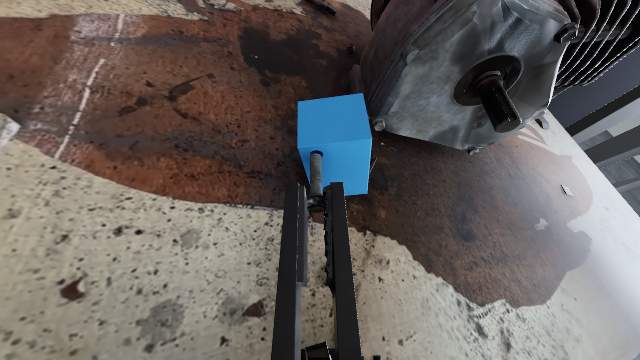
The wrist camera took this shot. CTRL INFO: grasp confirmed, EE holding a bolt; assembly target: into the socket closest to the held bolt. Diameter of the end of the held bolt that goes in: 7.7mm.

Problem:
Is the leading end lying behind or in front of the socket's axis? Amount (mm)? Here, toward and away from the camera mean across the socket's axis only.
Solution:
in front, 0.3 mm

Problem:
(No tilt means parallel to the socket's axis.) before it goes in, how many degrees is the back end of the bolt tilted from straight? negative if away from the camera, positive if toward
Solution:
-3°

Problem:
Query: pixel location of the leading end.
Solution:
(315, 156)

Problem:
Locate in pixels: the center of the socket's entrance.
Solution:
(316, 154)

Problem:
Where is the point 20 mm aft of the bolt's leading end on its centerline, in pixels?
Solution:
(315, 183)

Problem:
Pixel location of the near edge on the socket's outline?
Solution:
(315, 150)

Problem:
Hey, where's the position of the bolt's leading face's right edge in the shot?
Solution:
(321, 156)

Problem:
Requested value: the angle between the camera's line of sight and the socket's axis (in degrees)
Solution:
53 degrees

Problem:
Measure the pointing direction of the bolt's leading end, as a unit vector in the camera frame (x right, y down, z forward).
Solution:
[-0.02, -0.88, 0.47]

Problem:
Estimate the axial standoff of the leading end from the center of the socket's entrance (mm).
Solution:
1.8 mm

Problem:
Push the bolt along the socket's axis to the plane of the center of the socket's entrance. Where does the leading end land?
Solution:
(315, 154)

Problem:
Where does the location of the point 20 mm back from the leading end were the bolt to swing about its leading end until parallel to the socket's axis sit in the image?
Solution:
(316, 182)
